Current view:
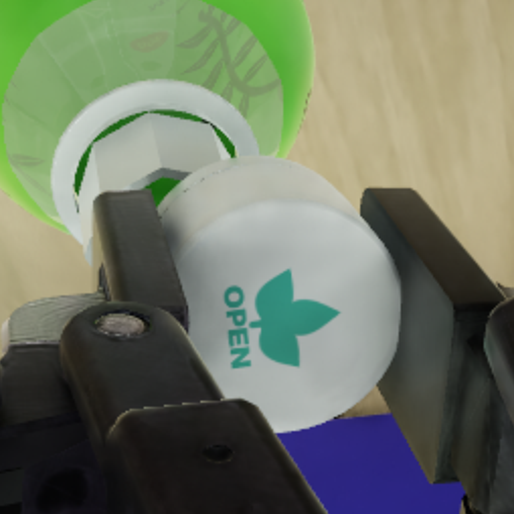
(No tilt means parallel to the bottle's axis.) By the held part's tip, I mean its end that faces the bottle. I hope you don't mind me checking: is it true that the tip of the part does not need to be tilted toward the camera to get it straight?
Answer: No
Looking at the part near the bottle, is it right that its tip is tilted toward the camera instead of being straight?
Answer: No
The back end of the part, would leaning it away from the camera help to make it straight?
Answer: Yes
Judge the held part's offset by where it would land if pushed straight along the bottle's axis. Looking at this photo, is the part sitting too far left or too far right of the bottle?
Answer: It's sitting too far right.
